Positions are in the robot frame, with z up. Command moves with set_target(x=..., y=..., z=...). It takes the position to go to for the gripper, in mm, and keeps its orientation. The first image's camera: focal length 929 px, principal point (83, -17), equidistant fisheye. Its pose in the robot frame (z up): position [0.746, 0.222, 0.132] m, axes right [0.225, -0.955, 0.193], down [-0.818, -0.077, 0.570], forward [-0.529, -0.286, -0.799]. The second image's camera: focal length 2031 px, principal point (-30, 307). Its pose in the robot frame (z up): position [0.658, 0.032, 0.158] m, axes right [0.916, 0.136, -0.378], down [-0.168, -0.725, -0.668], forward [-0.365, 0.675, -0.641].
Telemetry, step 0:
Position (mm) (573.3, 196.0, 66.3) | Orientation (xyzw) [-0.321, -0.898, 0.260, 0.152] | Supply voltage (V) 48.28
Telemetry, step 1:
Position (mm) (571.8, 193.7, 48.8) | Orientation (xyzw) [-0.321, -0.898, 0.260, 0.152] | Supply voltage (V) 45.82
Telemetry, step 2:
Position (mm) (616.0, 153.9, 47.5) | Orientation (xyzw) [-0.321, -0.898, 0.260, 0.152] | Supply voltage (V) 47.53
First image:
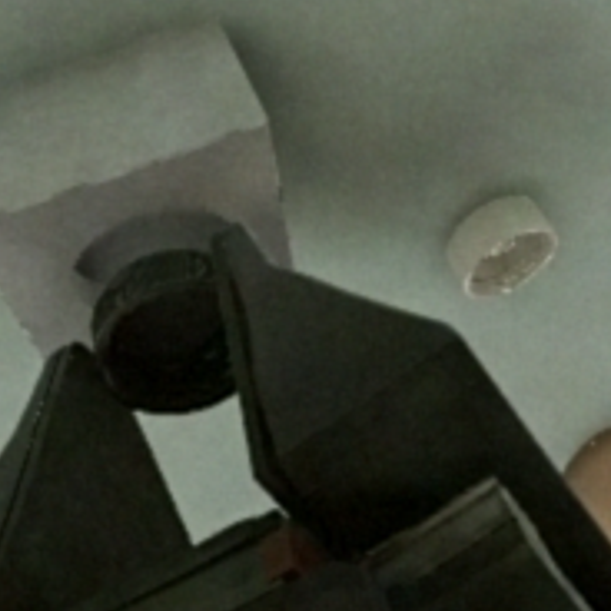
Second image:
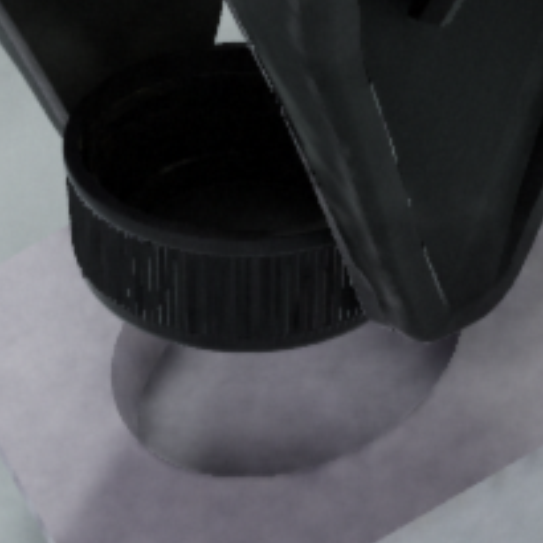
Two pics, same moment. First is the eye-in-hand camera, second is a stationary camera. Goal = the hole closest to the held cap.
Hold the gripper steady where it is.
set_target(x=616.0, y=153.9, z=47.5)

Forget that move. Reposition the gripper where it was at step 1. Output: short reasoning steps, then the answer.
Now at (616.0, 153.9, 47.5)
Move by (-44.2, 39.8, 1.3)
x: 616.0 - 44.2 = 571.8
y: 153.9 + 39.8 = 193.7
z: 47.5 + 1.3 = 48.8
=> set_target(x=571.8, y=193.7, z=48.8)
